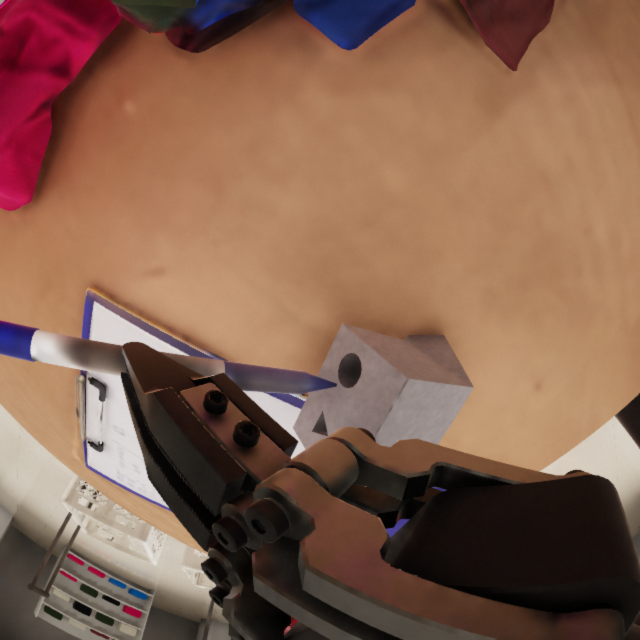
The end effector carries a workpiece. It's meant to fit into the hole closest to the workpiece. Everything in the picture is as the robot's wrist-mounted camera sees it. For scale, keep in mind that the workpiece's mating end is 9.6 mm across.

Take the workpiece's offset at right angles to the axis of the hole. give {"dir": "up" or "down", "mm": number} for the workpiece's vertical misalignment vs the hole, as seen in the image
{"dir": "down", "mm": 6.6}
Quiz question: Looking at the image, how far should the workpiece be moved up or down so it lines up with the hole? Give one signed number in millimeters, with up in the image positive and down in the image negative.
+6.6 mm
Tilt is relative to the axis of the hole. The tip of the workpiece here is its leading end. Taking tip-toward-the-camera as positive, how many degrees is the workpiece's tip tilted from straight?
5 degrees
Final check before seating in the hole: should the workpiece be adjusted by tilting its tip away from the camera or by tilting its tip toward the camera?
It should be adjusted by tilting its tip 5° away from the camera.
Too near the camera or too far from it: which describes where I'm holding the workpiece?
Too far from it.
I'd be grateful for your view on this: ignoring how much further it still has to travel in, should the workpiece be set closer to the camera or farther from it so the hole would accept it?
closer
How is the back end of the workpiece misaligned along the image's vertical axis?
Tilted down
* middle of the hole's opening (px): (349, 370)
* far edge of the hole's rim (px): (338, 369)
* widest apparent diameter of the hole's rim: 35 px
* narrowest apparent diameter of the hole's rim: 23 px
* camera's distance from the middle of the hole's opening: 12.8 cm
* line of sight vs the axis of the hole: 50°
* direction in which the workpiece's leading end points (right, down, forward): [0.86, 0.16, 0.49]
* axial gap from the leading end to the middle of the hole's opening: 1.1 mm
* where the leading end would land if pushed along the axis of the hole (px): (337, 385)
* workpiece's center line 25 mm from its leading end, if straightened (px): (282, 377)
